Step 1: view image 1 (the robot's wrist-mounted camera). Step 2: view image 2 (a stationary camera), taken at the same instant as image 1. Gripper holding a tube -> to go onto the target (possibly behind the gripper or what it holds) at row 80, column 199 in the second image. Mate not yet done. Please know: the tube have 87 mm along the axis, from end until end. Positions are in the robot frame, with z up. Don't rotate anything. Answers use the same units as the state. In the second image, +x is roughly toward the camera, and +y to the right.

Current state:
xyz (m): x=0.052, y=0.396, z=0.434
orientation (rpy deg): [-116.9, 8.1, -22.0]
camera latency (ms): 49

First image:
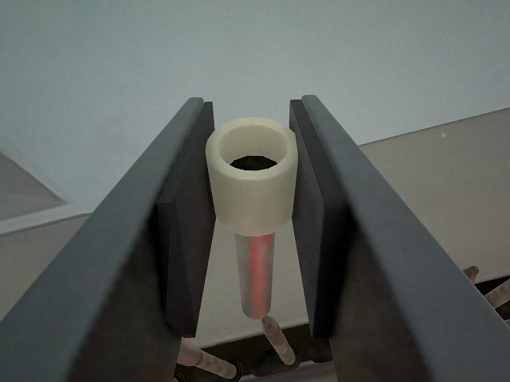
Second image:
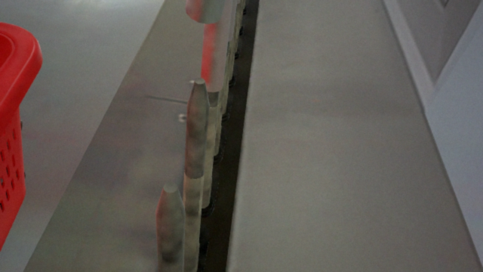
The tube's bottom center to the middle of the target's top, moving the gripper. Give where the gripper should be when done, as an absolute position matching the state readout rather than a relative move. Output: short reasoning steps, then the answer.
Now at x=0.052, y=0.396, z=0.434
Move by x=0.000, y=0.000, z=-0.028
x: 0.052 + 0.000 = 0.052
y: 0.396 + 0.000 = 0.396
z: 0.434 - 0.028 = 0.406
=> x=0.052, y=0.396, z=0.406

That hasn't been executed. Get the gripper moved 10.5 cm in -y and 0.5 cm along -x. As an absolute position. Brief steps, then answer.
Now at x=0.052, y=0.396, z=0.434
Move by x=-0.005, y=-0.105, z=0.000
x: 0.052 - 0.005 = 0.047
y: 0.396 - 0.105 = 0.291
z: 0.434 + 0.000 = 0.434
=> x=0.047, y=0.291, z=0.434

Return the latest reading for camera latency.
49 ms
